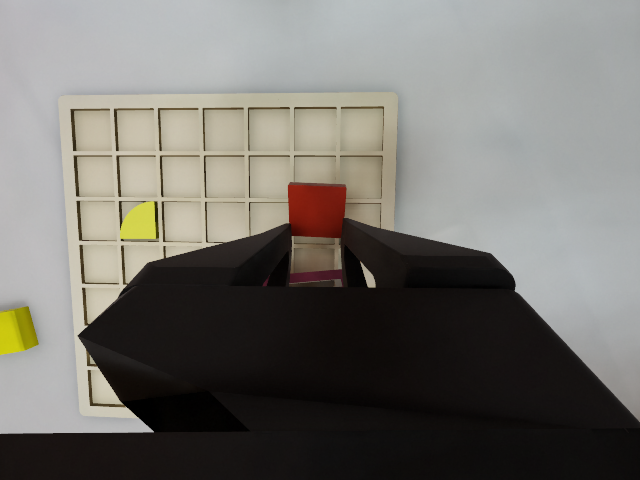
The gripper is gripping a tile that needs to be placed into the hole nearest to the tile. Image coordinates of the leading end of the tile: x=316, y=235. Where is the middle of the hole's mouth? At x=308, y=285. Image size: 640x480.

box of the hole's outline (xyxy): [281, 280, 335, 291]
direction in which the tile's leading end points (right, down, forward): [-0.02, 0.86, 0.51]
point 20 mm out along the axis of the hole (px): x=305, y=250
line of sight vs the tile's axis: 60°
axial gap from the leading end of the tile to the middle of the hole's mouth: 21.2 mm
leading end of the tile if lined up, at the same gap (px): x=305, y=248
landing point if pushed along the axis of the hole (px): x=318, y=270
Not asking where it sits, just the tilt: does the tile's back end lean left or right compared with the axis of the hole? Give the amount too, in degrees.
3° right
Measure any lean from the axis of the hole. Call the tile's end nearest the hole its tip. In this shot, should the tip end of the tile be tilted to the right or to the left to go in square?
It should be tilted to the right.
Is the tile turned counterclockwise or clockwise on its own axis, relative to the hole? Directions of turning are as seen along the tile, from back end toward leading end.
clockwise
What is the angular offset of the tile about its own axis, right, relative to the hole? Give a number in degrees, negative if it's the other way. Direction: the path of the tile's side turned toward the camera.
-9
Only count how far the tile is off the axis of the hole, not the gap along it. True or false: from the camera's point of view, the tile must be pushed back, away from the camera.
False
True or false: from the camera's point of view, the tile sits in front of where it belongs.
False
